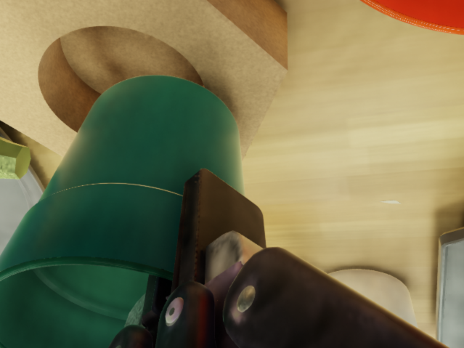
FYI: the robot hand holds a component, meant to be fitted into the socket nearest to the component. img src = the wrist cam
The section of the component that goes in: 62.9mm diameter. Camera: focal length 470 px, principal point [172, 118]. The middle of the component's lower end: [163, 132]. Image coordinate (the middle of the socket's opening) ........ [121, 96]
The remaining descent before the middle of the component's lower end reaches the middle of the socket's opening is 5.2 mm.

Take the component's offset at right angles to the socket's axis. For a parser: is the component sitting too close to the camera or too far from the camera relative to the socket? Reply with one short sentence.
It is too far from the camera.

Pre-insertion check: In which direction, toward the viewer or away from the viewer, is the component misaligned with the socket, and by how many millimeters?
Away from the viewer, 8.1 mm

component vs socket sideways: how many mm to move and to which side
19.2 mm, left

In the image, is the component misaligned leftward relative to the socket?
No

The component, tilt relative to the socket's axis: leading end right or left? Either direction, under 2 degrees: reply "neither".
neither

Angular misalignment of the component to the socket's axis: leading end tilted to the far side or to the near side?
Far side

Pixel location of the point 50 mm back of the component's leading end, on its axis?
[141, 240]

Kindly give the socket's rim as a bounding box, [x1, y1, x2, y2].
[37, 26, 207, 150]

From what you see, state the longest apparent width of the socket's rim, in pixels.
174 px

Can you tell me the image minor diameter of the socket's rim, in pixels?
118 px

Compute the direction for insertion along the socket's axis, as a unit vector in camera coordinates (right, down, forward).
[0.15, -0.73, 0.67]

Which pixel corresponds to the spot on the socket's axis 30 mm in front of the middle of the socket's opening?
[101, 158]

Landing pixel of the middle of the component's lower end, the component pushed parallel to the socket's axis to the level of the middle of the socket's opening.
[165, 123]

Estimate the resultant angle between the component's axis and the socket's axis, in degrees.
7 degrees
